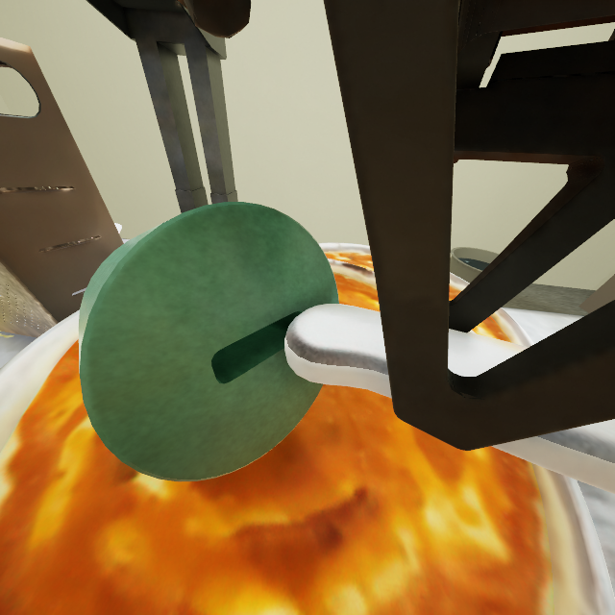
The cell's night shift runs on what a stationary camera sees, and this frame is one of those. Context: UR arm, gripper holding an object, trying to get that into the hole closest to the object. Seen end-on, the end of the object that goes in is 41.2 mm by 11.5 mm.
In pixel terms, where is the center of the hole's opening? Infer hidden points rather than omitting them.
(267, 341)
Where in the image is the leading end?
(296, 323)
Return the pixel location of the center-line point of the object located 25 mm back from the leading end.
(356, 343)
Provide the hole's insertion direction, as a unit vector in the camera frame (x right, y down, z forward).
[-0.73, -0.13, 0.67]
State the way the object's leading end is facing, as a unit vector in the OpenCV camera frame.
[-0.86, -0.25, 0.45]
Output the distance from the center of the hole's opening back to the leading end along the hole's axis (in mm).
2.7 mm
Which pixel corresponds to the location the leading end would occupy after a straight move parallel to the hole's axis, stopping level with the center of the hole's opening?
(292, 322)
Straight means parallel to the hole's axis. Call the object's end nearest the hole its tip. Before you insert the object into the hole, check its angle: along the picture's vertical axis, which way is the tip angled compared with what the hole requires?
Up
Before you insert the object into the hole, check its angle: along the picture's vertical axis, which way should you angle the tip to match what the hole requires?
Down
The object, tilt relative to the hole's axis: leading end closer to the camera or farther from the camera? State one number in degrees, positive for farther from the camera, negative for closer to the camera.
-16
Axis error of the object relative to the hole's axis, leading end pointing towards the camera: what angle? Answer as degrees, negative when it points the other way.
16
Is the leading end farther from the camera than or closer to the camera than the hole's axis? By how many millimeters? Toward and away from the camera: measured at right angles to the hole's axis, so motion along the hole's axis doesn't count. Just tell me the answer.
Farther, 9.0 mm
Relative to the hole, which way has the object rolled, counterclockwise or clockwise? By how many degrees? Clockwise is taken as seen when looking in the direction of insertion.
Counterclockwise, 1 degree
